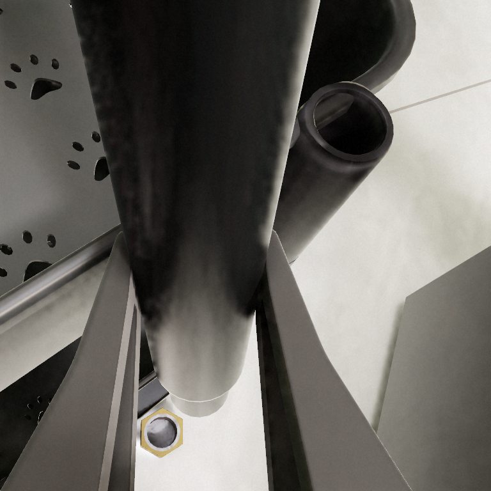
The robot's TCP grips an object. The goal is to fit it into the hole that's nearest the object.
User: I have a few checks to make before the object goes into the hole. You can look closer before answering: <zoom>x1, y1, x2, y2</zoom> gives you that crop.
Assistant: <zoom>90, 271, 310, 491</zoom>
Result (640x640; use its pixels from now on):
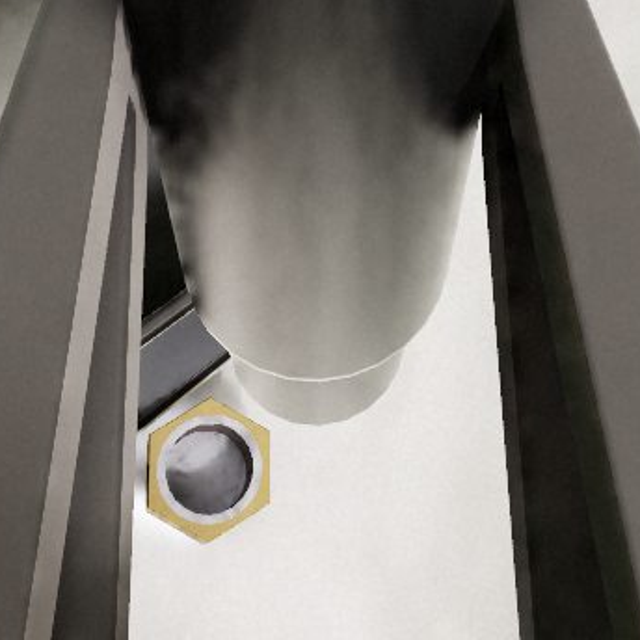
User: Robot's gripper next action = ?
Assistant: Tilt the object's tail end 7° right and 9° down in the image, pivoting on its leading end. Shift the object 1.9 mm right. Then slide it straight in.
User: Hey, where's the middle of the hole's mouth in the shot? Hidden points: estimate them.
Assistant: (209, 468)
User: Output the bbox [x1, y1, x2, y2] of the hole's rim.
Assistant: [165, 424, 253, 514]
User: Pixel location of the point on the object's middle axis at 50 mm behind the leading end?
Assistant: (316, 192)
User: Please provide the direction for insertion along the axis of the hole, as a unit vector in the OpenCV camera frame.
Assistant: [-0.19, 0.36, 0.92]
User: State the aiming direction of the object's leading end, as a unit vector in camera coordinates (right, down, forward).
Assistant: [-0.07, 0.50, 0.86]
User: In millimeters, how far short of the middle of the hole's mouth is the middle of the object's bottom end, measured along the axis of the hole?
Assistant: Can't tell exactly when looking along the axis: probably 267 to 320 mm. A side view would settle it.
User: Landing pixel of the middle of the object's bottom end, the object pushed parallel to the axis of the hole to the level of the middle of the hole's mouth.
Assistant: (203, 468)
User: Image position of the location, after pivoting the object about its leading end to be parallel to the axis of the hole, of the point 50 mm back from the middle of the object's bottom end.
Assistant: (374, 274)
